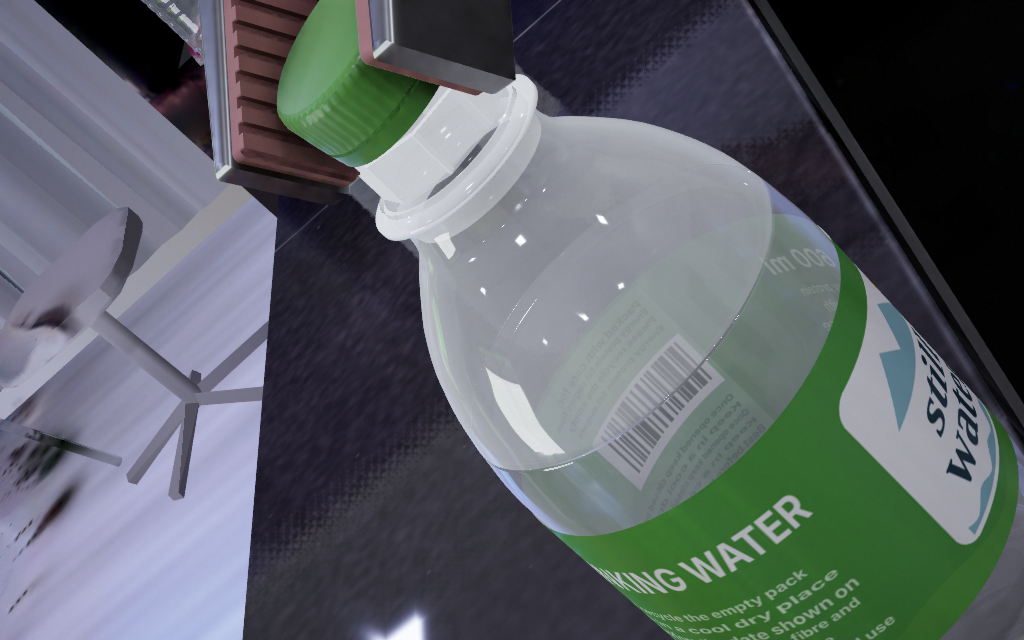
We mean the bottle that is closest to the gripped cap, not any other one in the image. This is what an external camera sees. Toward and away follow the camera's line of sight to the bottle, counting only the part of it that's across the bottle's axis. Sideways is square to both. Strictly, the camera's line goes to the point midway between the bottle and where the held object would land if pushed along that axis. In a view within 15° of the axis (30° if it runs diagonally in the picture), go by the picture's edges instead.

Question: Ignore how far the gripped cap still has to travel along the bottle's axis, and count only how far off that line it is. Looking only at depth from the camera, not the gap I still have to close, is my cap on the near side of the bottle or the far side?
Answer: It's on the near side.
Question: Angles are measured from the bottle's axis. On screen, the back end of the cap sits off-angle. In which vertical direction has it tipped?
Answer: Down
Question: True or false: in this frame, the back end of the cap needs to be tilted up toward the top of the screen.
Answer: True
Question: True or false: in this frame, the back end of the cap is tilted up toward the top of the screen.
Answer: False
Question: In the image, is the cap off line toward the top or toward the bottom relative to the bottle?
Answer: Toward the top
